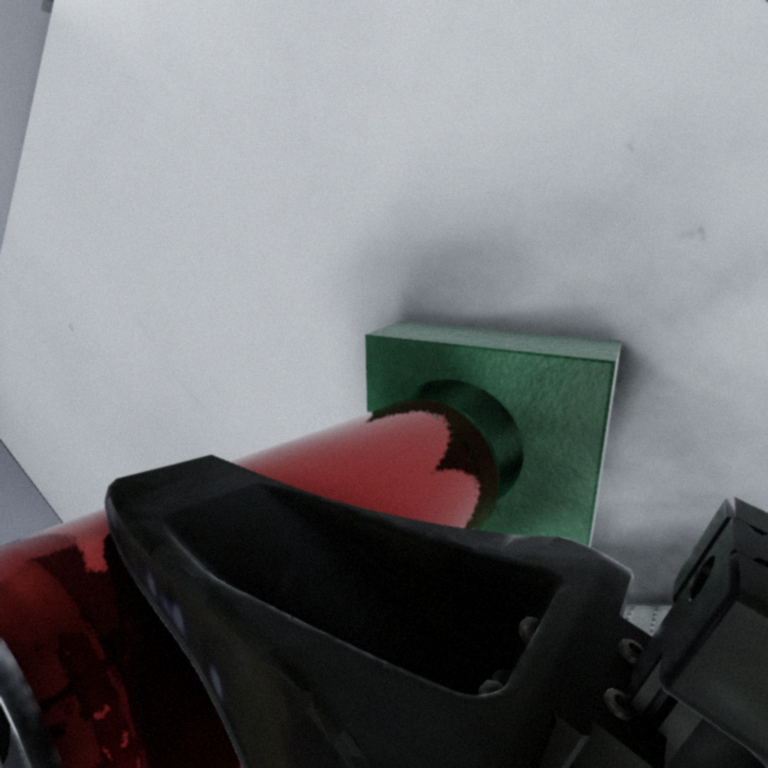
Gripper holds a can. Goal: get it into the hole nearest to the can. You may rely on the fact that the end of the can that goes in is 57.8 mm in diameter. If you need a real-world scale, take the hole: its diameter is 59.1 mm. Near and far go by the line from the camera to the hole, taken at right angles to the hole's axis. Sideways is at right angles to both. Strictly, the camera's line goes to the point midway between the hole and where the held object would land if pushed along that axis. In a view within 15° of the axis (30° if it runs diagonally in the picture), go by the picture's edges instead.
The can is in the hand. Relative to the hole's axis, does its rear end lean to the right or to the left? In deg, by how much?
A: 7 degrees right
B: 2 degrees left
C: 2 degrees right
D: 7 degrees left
D
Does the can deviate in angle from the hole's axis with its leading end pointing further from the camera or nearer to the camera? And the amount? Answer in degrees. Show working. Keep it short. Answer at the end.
If it were straight, the can would be seen about 35° from end-on
It's seen about 32° from end-on
Its rear end leans 35 - 32 = 3° nearer to the camera, so its leading end points further from the camera
Final answer: further, 3 degrees
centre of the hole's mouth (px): (453,445)
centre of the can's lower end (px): (435,465)
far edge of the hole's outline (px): (417,485)
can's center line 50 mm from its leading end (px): (364,513)
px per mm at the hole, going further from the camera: 2.0
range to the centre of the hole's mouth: 21.1 cm
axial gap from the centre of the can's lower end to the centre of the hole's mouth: 20.6 mm
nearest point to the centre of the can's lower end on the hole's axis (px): (435,465)
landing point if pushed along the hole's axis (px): (453,445)
